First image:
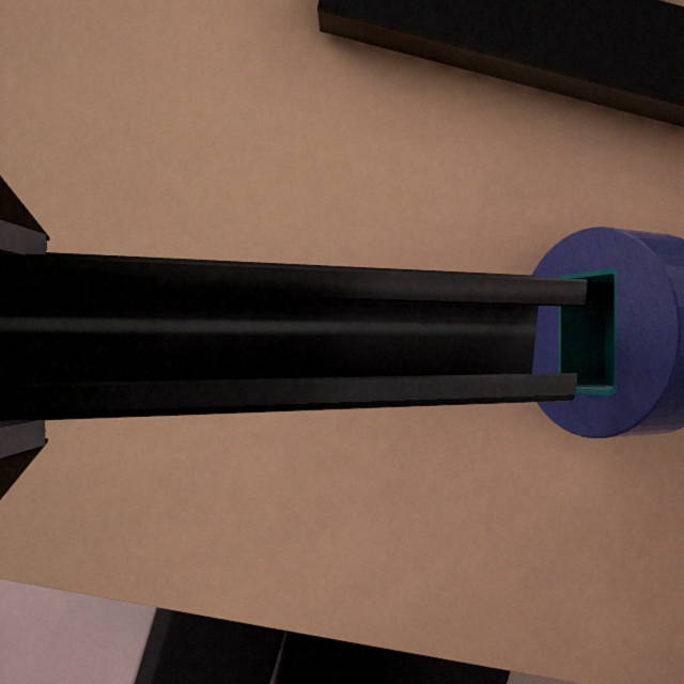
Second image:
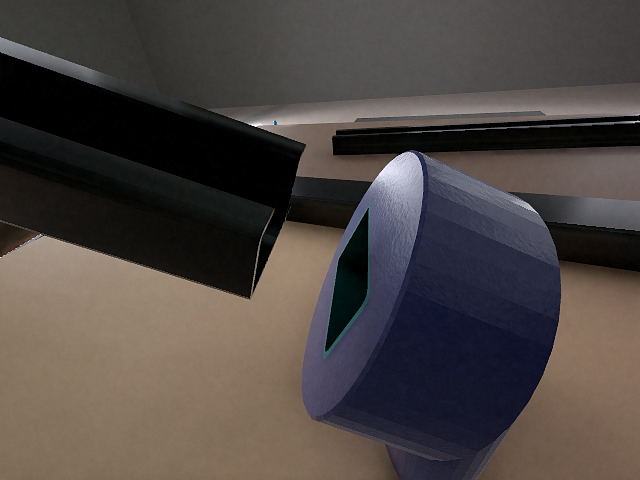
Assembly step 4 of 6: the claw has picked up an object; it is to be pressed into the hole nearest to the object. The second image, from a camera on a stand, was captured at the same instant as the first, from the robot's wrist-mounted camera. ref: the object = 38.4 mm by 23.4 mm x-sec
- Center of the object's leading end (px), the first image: (556, 336)
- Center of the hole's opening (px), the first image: (586, 332)
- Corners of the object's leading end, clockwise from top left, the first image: (538, 275), (587, 279), (574, 403), (528, 387)
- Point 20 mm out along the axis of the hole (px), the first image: (542, 331)
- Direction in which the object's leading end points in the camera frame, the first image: [0.93, 0.00, 0.36]
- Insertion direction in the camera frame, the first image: [0.90, 0.01, 0.43]
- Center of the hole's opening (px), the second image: (348, 273)
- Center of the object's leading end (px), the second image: (280, 217)
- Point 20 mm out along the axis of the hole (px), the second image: (284, 247)
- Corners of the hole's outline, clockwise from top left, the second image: (368, 206), (367, 297), (323, 355), (338, 259)
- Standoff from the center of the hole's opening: 23.7 mm
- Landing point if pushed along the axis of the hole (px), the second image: (364, 252)
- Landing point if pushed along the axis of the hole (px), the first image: (609, 337)
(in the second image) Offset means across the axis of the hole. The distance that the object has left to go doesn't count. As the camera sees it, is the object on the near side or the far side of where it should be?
the near side
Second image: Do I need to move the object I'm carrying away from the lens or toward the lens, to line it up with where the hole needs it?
I need to move it away from the lens.
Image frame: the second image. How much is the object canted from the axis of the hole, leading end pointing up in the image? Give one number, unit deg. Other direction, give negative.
3.8
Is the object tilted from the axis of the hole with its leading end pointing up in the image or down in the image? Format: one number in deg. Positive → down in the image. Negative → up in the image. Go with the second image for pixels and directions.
-3.8
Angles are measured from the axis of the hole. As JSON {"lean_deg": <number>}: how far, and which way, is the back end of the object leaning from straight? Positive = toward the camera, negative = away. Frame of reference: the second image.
{"lean_deg": -2.4}
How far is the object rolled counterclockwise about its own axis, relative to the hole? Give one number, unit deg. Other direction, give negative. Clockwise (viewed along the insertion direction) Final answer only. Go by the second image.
-8.9
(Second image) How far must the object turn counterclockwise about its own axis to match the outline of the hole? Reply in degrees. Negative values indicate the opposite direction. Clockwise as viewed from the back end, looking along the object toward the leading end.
8.9
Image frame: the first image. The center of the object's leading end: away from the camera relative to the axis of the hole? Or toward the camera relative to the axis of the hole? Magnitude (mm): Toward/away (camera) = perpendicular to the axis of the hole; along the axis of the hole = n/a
Toward, 10.3 mm
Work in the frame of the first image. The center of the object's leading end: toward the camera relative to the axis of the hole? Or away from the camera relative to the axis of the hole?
Toward
